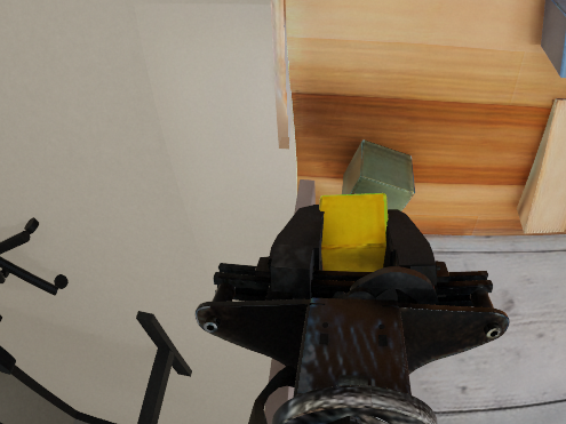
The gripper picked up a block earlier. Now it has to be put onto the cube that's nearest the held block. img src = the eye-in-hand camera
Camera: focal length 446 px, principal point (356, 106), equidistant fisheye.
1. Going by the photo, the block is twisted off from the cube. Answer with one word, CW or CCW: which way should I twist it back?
CW

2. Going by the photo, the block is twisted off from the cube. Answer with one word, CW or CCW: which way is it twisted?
CCW

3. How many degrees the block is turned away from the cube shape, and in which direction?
26° counterclockwise

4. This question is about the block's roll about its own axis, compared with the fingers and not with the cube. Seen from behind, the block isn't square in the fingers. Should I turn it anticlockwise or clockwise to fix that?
clockwise

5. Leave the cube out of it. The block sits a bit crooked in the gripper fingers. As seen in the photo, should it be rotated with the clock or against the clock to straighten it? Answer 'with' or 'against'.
with

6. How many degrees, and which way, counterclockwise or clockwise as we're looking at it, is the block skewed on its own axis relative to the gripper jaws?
6 degrees counterclockwise

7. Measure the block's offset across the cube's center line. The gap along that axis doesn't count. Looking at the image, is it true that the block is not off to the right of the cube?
Yes

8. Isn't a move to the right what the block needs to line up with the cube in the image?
Yes

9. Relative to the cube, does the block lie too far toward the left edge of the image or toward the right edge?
It lies too far toward the left edge.

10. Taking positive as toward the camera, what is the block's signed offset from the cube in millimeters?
+16 mm
